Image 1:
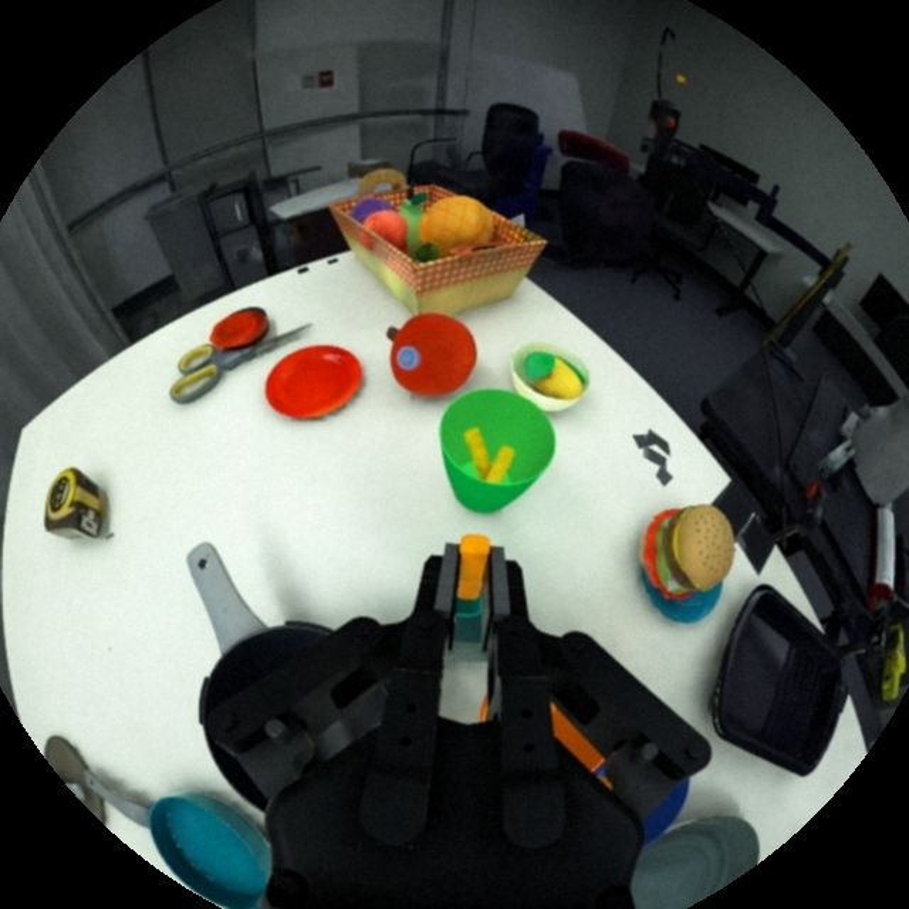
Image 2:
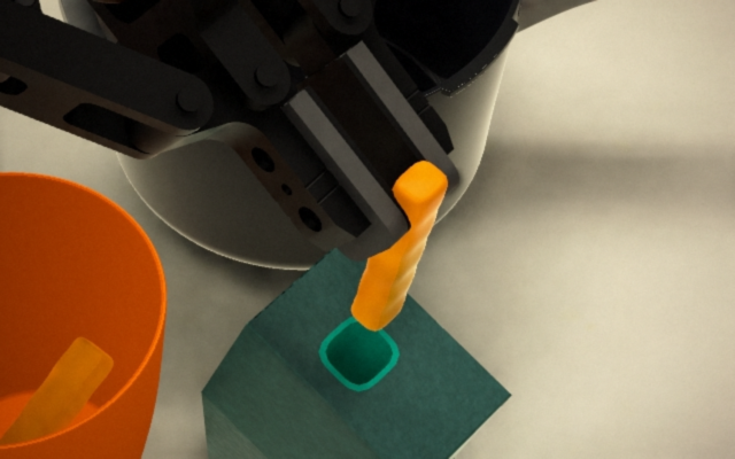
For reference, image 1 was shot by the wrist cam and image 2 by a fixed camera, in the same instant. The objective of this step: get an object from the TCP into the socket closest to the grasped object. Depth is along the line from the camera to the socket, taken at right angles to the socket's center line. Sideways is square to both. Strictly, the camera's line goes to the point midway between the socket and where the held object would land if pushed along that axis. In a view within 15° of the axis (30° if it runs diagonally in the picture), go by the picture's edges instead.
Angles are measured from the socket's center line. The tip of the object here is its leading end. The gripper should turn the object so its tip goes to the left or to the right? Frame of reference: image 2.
So the tip goes to the left.
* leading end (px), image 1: (468, 591)
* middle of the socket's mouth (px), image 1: (466, 603)
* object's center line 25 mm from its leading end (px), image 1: (471, 573)
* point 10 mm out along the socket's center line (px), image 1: (465, 595)
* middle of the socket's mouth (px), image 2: (359, 352)
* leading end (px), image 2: (375, 311)
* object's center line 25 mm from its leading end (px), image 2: (395, 254)
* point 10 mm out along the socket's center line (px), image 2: (373, 334)
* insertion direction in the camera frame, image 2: [-0.33, 0.47, 0.82]
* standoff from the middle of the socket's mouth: 19.8 mm
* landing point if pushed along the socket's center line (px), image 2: (347, 348)
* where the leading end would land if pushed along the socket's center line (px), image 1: (468, 607)
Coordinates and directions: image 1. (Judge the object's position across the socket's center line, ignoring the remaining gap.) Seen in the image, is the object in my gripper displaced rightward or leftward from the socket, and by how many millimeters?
Rightward, 1.2 mm
